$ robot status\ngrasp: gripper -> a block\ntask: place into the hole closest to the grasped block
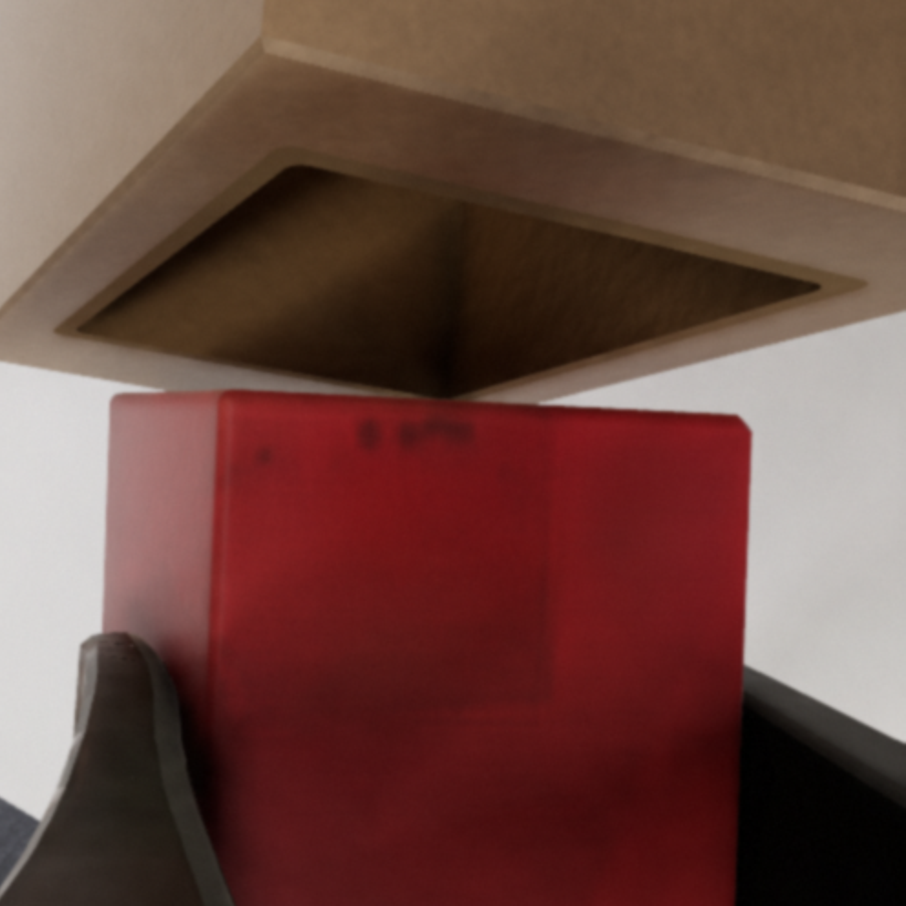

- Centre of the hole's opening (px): (389, 312)
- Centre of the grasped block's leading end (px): (379, 396)
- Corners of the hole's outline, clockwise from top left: (73, 331), (293, 162), (838, 286), (444, 399)
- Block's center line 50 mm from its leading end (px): (356, 849)
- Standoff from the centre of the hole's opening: 8.6 mm
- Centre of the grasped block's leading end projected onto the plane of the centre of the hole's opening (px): (385, 319)
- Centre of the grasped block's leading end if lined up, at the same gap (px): (384, 391)
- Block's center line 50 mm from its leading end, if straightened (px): (346, 876)
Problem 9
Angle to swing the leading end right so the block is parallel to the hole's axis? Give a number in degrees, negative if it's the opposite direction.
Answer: +1
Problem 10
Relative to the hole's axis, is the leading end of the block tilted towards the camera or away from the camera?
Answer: Towards
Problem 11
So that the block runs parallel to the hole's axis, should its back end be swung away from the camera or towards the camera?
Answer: Towards
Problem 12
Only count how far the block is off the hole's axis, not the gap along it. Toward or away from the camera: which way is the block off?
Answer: Away from the camera
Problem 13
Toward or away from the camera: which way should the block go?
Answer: Toward the camera
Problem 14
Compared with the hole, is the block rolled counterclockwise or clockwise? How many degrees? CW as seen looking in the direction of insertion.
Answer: Counterclockwise, 9 degrees
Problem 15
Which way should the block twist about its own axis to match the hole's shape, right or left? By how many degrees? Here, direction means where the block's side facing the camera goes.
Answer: Right, 9 degrees
